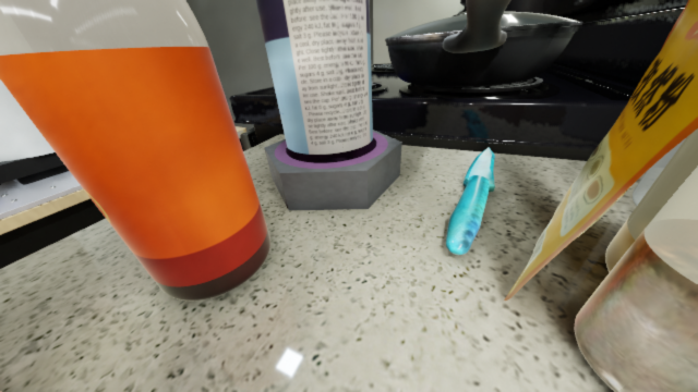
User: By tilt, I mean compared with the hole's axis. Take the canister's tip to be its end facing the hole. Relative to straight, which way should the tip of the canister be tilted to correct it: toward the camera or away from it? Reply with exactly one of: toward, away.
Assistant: away
